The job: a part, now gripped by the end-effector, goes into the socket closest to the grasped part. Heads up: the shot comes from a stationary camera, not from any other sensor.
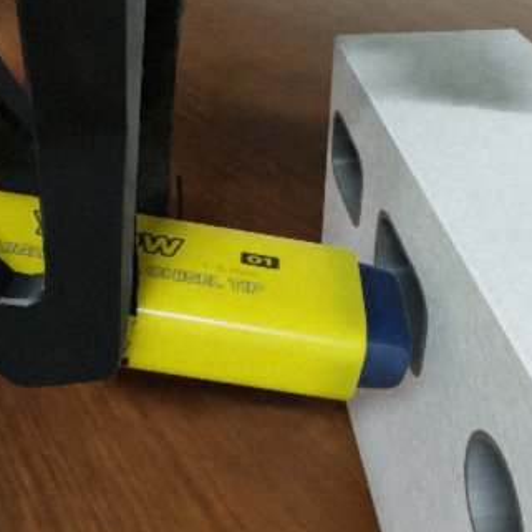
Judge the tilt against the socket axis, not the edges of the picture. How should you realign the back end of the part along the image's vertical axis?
Tilt it down

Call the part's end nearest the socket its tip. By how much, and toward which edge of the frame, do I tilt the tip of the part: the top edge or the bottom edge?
12° toward the top edge

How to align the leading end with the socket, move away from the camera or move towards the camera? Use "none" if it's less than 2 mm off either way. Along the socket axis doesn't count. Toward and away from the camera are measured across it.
Away

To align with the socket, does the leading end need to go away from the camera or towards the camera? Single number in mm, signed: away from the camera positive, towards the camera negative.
11.9

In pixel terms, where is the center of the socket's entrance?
(397, 287)

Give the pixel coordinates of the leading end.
(400, 328)

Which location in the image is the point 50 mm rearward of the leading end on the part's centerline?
(53, 273)

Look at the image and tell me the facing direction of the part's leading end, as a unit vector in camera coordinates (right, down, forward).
[0.99, 0.16, 0.01]

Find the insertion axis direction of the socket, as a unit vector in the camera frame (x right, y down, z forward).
[1.00, -0.04, 0.05]

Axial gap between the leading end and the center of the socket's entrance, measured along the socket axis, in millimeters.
3.4 mm
